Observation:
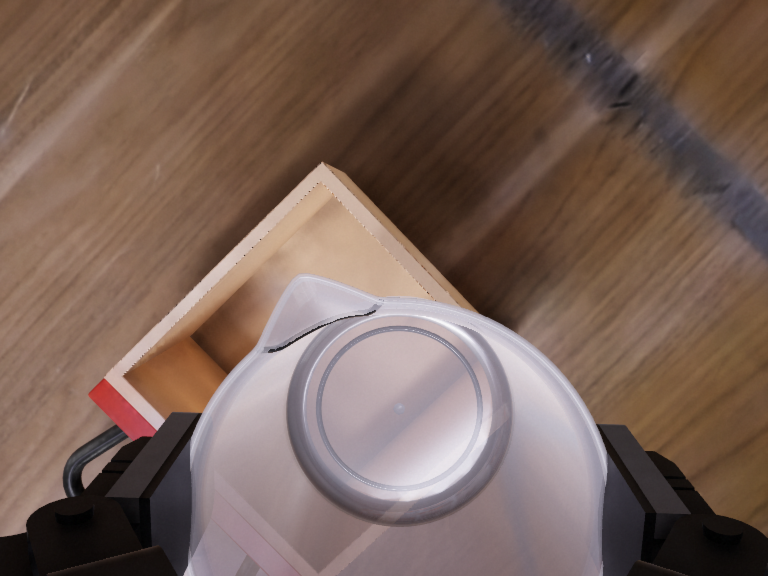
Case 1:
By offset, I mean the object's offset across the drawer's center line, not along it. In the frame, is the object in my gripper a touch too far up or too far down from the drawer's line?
up
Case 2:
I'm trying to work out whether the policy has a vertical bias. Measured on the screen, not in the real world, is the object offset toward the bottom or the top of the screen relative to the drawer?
Top
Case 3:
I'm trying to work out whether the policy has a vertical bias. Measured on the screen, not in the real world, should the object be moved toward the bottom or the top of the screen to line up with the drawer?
Bottom
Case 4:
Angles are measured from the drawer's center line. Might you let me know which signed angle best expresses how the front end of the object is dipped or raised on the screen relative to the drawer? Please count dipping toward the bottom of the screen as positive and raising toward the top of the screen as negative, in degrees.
+3.8°
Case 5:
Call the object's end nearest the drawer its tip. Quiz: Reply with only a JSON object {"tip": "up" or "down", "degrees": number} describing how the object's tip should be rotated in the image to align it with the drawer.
{"tip": "up", "degrees": 3.8}
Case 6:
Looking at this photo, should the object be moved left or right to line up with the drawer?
It should be moved left.
